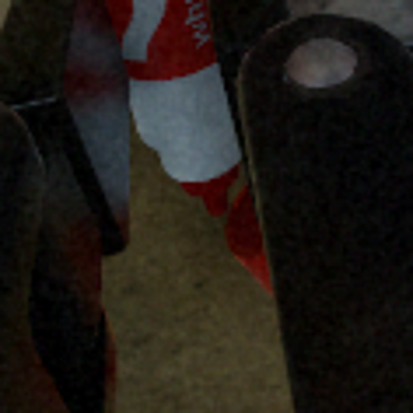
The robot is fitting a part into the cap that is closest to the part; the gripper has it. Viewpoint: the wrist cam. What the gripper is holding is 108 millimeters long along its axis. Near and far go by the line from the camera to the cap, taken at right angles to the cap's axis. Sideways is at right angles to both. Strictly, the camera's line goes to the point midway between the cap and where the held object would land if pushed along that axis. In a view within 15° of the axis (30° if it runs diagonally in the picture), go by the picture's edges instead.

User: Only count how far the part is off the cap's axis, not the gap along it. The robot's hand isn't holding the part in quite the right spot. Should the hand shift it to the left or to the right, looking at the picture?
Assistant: It should shift it to the right.

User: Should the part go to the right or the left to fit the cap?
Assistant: It should go to the right.

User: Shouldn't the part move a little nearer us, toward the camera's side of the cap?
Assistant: No

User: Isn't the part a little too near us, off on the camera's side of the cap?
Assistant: Yes

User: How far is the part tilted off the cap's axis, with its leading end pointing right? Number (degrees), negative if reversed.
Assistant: -24

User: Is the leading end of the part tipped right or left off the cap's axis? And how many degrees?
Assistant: left, 24 deg
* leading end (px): (218, 208)
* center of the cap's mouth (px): (263, 209)
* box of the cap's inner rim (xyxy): [231, 173, 296, 248]
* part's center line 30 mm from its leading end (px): (171, 27)
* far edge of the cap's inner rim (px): (245, 191)
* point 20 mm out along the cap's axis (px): (185, 129)
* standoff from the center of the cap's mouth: 10 mm
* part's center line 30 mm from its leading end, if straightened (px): (82, 72)
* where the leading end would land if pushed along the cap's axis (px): (260, 249)
